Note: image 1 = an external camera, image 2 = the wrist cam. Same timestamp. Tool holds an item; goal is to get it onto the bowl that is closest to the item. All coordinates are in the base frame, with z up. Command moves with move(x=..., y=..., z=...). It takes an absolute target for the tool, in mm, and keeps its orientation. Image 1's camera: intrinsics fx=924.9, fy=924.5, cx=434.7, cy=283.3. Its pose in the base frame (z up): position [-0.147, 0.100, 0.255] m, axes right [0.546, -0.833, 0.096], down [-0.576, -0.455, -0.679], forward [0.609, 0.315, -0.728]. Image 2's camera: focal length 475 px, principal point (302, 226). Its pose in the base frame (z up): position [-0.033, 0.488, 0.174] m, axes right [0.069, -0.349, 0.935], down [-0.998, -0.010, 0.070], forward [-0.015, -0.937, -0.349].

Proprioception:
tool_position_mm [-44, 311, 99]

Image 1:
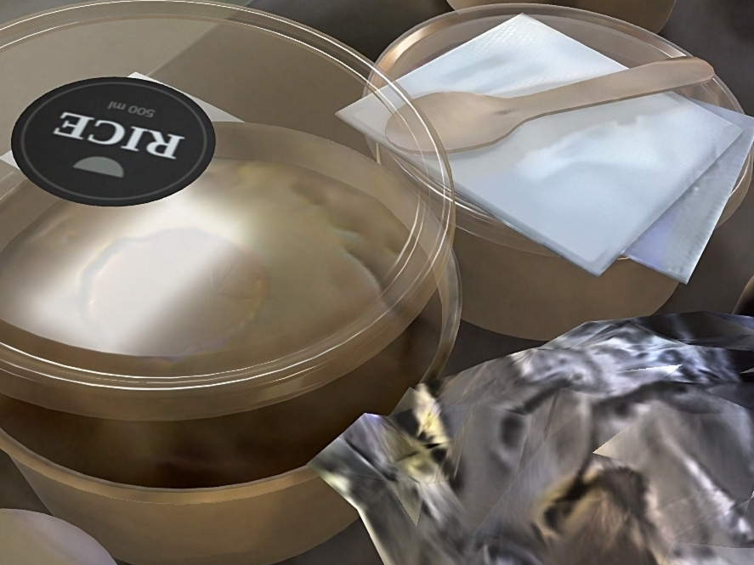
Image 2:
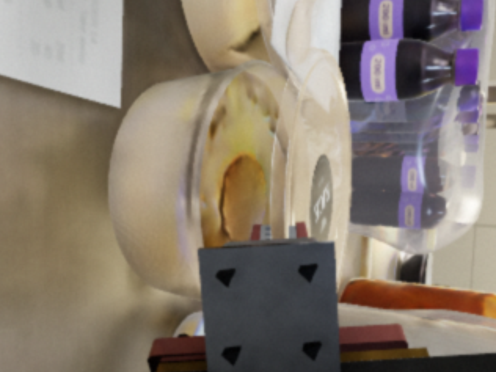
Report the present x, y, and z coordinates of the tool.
[-44, 311, 99]

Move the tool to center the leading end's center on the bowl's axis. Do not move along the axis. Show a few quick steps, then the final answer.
Now at [-44, 311, 99]
Move by [0, -8, 0]
x: -44 + 0 = -44
y: 311 - 8 = 303
z: 99 + 0 = 99
Answer: move(x=-44, y=303, z=99)
